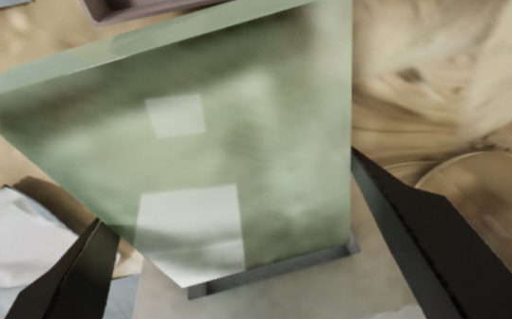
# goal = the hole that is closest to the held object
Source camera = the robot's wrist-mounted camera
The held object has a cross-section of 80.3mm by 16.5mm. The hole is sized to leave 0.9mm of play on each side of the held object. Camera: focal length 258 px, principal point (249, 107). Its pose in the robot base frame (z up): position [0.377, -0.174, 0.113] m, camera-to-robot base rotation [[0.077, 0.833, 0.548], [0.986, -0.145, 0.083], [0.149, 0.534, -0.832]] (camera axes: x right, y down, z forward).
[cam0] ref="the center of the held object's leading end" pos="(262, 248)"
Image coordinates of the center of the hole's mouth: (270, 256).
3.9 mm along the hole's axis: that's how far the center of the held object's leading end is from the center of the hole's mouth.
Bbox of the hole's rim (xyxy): [187, 216, 362, 301]
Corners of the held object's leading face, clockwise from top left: (183, 252), (335, 210), (350, 243), (181, 289)
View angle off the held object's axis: 25°
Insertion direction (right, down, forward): [0.23, 0.80, 0.55]
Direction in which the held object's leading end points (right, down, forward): [0.23, 0.76, 0.61]
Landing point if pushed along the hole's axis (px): (263, 252)
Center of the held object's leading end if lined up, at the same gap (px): (268, 252)
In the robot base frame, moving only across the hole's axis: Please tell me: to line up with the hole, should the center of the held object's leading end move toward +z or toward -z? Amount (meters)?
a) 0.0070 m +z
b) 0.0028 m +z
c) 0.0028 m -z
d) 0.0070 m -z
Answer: b
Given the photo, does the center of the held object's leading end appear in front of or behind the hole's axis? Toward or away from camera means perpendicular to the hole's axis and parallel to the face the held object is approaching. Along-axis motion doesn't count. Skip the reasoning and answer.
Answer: Behind
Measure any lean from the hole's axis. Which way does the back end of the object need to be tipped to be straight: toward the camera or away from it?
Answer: The back end needs to be tipped away from the camera.
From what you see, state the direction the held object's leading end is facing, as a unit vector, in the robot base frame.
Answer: [0.98, 0.17, -0.07]
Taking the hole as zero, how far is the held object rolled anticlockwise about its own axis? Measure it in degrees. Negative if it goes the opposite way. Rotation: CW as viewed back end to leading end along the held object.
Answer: -1
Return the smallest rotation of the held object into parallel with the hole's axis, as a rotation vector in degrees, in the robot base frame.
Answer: [1, -4, -1]
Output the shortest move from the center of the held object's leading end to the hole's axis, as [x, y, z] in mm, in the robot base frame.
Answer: [-0.4, 2.8, 2.8]
